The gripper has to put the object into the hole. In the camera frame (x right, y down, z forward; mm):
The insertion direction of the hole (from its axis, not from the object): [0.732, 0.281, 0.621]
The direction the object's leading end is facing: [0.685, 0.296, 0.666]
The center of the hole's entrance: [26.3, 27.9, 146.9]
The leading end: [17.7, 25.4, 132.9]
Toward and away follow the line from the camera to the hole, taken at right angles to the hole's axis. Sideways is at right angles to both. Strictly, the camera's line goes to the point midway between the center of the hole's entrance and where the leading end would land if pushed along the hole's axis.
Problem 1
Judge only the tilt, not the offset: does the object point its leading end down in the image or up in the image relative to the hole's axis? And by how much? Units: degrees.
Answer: 1° down
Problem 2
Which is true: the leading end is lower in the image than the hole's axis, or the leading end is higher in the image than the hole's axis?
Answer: Lower
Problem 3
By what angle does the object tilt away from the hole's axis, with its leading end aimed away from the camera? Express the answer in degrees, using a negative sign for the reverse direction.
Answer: +4
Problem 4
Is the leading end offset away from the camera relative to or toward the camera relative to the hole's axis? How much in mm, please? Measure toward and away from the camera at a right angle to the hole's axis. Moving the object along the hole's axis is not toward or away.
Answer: 5 mm toward
